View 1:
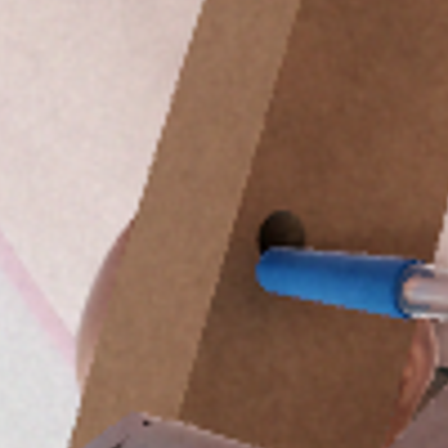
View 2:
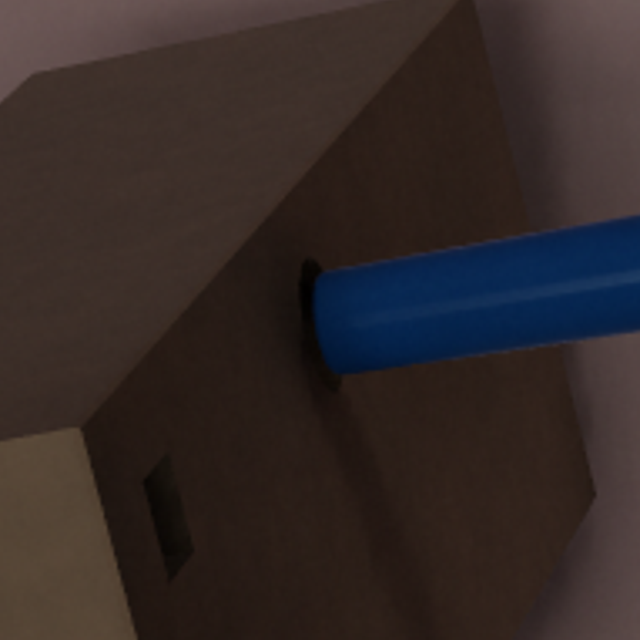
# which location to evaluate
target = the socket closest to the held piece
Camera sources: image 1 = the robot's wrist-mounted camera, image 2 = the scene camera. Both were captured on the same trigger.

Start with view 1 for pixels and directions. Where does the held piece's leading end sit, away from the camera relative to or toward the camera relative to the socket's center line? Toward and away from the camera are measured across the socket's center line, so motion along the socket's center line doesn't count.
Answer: toward
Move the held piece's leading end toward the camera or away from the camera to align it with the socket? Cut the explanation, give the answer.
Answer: away
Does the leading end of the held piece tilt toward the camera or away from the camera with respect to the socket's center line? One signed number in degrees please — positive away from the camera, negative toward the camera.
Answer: -2
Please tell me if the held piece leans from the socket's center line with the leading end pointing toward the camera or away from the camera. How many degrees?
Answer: toward, 2°
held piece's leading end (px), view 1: [272, 269]
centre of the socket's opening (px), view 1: [282, 239]
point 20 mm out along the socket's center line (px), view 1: [341, 244]
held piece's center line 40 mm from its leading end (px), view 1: [410, 288]
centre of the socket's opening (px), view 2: [321, 324]
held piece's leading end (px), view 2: [324, 324]
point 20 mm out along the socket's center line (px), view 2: [549, 280]
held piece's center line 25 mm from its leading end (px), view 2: [615, 277]
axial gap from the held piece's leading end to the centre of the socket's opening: 2.1 mm
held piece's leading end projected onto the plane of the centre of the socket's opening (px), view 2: [300, 329]
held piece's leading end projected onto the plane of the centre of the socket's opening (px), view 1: [267, 268]
